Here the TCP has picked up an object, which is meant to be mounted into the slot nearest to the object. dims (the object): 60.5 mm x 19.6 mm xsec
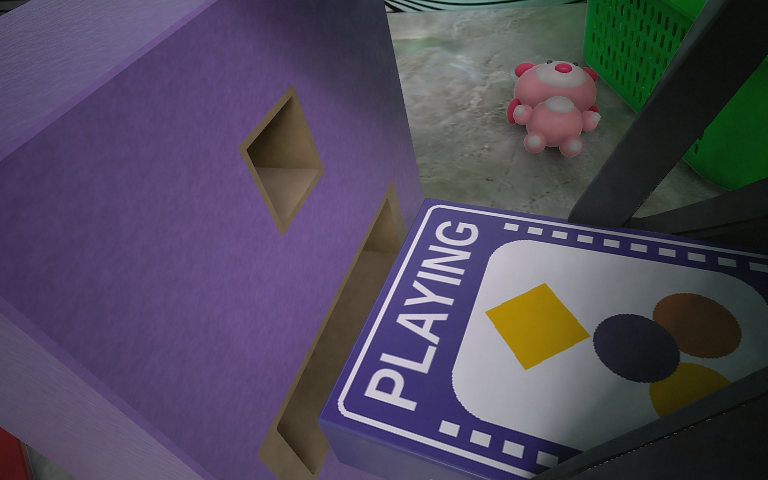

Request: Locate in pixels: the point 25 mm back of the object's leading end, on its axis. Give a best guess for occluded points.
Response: (496, 343)

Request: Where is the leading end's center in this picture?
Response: (385, 315)

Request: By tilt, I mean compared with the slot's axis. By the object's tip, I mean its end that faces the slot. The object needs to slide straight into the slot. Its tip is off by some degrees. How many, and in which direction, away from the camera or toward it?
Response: 2 degrees, toward the camera.

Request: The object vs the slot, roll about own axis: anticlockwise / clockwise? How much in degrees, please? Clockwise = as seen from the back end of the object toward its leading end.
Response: 0 degrees

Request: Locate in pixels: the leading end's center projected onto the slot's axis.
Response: (385, 326)

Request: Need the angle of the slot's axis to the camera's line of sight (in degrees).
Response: 66

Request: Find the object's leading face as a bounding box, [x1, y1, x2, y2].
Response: [313, 195, 430, 462]

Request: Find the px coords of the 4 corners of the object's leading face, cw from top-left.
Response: (424, 195), (430, 249), (337, 462), (313, 420)

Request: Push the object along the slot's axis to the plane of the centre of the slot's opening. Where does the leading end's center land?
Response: (355, 310)

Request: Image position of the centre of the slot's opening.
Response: (354, 321)

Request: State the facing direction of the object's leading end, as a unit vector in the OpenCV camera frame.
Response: [-0.92, -0.17, 0.36]

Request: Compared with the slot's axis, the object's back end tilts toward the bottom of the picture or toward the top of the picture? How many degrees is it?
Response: 5 degrees down

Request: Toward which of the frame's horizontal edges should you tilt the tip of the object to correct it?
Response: Toward the bottom edge

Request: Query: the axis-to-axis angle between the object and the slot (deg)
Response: 5
